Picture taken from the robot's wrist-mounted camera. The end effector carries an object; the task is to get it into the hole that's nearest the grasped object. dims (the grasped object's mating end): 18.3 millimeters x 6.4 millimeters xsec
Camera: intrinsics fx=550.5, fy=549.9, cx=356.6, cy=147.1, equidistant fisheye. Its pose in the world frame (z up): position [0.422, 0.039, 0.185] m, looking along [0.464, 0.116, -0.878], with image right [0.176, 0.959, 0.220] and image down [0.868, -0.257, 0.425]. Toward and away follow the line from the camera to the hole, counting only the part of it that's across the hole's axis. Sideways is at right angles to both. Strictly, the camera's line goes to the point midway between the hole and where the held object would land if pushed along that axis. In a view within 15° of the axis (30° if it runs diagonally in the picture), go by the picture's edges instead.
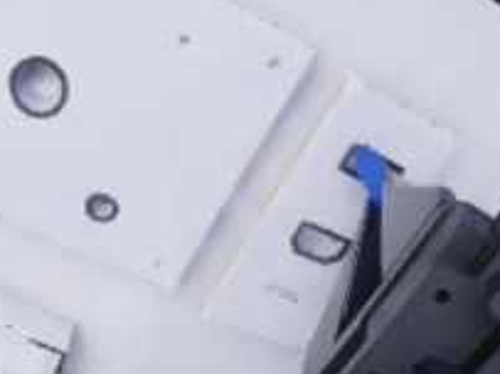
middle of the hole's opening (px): (371, 168)
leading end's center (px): (372, 167)
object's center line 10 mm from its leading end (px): (379, 180)
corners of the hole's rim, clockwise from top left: (355, 149), (398, 171), (386, 187), (344, 165)
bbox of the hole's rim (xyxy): [344, 149, 398, 187]
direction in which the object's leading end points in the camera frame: [-0.21, -0.41, 0.89]
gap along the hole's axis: 4.7 mm
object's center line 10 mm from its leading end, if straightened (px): (379, 180)
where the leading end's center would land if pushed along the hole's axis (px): (369, 161)

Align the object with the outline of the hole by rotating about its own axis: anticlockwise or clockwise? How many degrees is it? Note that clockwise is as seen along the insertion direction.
26° anticlockwise

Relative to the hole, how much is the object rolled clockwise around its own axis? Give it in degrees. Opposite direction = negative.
+26

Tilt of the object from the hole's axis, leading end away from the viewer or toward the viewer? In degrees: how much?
1° away

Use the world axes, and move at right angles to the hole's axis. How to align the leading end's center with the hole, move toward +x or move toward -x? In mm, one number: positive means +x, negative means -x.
+3.3

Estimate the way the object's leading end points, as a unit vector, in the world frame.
[0.02, 0.01, -1.00]

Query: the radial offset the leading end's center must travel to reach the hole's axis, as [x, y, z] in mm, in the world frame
[3.3, 0.3, 0.0]

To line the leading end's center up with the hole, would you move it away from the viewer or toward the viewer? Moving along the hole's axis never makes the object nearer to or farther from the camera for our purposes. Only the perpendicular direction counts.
away

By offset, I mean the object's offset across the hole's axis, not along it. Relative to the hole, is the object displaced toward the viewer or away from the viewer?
Toward the viewer

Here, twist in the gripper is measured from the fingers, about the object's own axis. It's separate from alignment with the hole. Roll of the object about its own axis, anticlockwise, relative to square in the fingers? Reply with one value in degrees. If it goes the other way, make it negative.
-28
